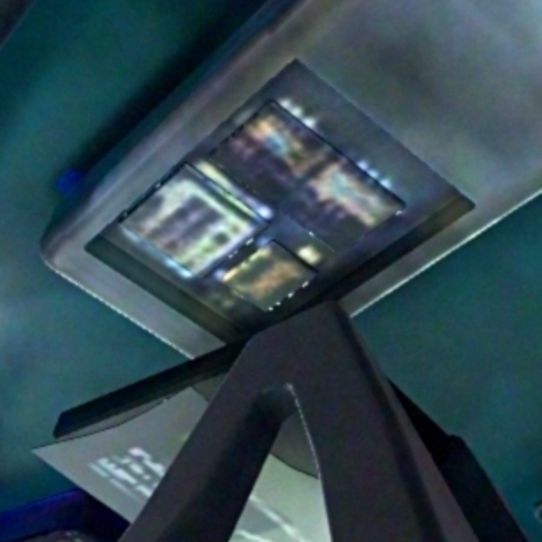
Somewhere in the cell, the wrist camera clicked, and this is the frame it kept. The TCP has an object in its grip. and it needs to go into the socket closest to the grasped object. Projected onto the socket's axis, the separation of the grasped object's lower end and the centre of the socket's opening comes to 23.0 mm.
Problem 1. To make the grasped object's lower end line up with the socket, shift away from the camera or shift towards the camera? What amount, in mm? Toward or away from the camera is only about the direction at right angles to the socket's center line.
towards, 19.6 mm
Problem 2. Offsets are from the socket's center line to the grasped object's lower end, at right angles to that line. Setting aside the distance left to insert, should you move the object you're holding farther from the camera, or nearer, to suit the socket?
Nearer
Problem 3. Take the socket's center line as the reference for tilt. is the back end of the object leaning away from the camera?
yes
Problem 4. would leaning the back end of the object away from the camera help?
no
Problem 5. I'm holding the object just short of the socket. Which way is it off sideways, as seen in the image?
Right.
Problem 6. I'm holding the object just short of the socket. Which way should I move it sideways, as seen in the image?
Left.
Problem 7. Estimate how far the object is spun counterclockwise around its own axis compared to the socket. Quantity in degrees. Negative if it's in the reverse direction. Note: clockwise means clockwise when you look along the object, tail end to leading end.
-11
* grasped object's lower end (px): [251, 423]
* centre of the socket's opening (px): [270, 228]
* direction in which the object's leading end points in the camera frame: [0.13, -0.70, 0.70]
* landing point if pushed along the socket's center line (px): [277, 314]
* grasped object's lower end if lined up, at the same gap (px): [241, 337]
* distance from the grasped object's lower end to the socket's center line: 20.1 mm
